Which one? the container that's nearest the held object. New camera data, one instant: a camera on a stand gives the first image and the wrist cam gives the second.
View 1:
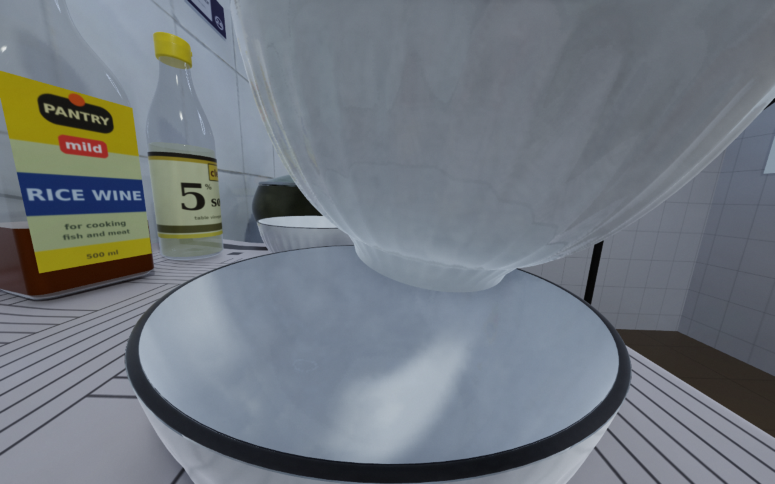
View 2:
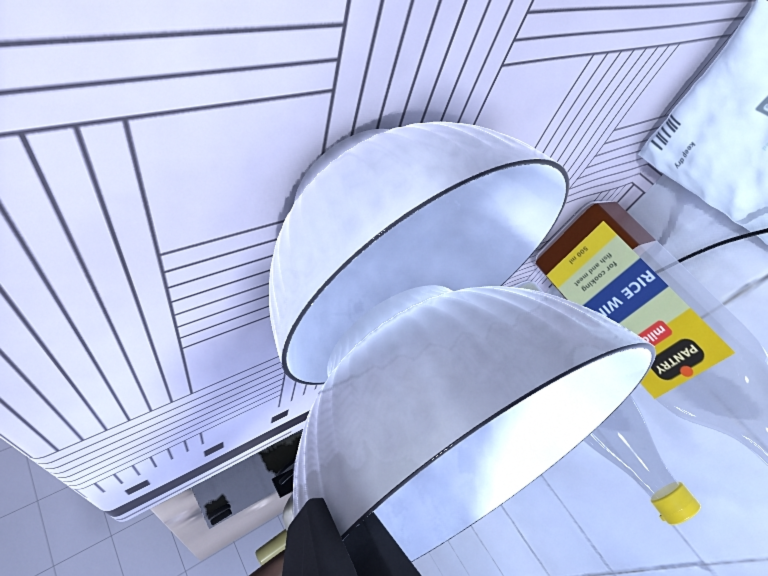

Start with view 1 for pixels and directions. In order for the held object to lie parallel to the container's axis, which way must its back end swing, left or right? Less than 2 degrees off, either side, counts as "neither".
left

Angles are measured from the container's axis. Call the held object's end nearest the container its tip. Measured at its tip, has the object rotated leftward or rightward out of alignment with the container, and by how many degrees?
Leftward, 6°

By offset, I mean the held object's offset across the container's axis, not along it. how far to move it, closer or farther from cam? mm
closer, 15.7 mm

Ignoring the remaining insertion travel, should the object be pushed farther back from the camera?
No.

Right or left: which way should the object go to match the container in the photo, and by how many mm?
Left, 14.5 mm

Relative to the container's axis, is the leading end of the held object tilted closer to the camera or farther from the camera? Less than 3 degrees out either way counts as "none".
farther

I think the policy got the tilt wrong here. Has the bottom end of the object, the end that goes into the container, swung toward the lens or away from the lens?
away
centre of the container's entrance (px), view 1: (383, 279)
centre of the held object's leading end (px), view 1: (427, 252)
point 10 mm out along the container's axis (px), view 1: (384, 249)
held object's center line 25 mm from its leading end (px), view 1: (440, 185)
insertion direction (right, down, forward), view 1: [-0.04, 0.98, 0.18]
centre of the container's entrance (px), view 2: (433, 291)
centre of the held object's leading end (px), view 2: (396, 341)
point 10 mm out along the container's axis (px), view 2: (449, 313)
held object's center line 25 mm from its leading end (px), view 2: (434, 397)
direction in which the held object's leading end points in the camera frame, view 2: [-0.49, -0.67, 0.56]
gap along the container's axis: 6.6 mm
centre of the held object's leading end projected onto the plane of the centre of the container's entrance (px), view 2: (386, 327)
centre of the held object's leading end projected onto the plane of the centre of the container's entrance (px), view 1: (426, 268)
